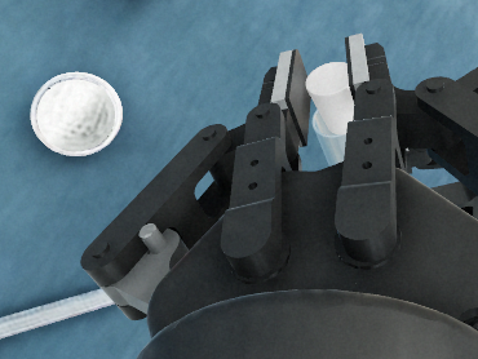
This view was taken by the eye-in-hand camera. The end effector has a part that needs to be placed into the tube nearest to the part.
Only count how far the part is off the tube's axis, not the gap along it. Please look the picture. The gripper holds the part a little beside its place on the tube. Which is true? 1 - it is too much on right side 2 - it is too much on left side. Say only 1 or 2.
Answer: 1

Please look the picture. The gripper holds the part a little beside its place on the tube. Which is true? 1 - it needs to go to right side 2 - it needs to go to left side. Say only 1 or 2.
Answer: 2

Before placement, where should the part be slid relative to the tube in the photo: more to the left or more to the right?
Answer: It should be slid more to the left.

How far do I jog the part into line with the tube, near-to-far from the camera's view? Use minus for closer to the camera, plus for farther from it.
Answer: +8.1 mm

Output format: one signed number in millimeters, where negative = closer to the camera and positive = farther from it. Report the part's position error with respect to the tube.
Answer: -8.1

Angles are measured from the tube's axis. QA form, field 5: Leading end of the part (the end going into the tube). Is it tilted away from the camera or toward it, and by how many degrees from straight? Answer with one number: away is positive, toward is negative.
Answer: -9°

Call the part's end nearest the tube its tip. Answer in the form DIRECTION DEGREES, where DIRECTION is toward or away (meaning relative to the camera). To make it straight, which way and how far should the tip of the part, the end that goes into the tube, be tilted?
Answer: away 9
